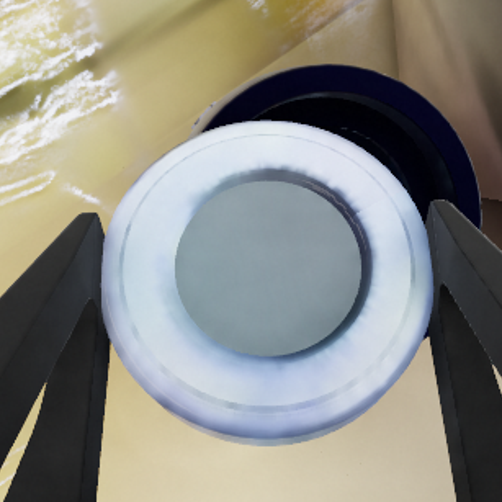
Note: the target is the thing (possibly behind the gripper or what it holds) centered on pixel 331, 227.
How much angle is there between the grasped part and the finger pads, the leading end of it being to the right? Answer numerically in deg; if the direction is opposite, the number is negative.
0
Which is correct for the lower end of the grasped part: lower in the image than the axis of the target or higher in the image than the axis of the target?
Lower
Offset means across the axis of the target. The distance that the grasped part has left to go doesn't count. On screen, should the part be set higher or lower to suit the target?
higher
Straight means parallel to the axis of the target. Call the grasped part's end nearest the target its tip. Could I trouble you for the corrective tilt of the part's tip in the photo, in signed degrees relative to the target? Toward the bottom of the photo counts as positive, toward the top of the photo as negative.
-30°
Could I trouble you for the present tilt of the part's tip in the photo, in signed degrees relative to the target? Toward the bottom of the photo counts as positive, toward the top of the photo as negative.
+30°
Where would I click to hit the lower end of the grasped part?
(269, 289)
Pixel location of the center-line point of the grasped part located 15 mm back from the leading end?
(268, 263)
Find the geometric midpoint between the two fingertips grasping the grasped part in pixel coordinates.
(267, 230)
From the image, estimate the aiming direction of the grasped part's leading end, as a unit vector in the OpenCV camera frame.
[-0.05, 0.32, 0.95]
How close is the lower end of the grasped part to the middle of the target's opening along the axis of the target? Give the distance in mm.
Hard to tell from nearly end-on: probably 18 to 35 mm. A look from the side would settle it.
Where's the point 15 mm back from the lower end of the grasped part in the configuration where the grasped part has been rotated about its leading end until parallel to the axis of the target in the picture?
(275, 307)
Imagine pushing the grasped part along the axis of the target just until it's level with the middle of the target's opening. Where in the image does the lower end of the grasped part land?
(260, 266)
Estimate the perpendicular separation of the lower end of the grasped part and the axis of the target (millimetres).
19.2 mm
